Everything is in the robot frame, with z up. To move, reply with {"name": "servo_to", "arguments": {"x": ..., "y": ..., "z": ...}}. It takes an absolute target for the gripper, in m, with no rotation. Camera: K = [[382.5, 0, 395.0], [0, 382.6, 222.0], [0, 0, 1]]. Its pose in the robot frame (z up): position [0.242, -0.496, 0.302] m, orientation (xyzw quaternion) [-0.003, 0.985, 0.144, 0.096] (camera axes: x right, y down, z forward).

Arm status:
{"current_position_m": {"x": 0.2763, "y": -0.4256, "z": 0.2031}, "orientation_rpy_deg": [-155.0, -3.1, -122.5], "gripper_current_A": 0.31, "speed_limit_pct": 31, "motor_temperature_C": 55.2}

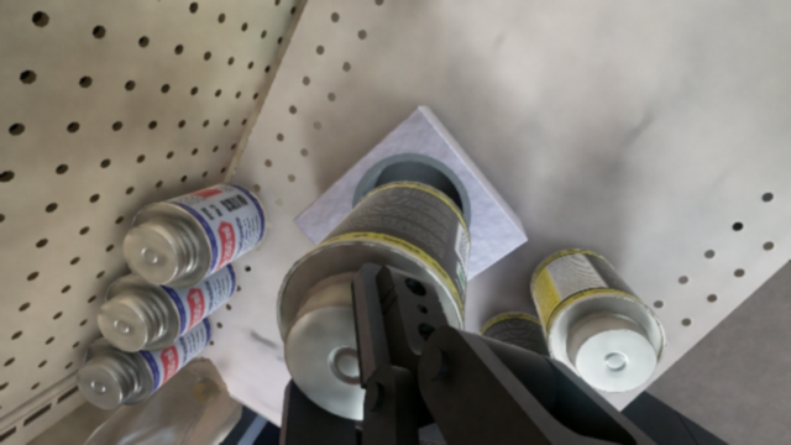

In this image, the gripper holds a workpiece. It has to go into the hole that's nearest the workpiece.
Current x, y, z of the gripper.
{"x": 0.2763, "y": -0.4256, "z": 0.2031}
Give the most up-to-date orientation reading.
[-155.0, -3.1, -122.5]
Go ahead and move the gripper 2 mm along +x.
{"name": "servo_to", "arguments": {"x": 0.2783, "y": -0.4256, "z": 0.2031}}
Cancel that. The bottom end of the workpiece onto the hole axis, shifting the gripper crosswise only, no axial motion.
{"name": "servo_to", "arguments": {"x": 0.2846, "y": -0.4241, "z": 0.2031}}
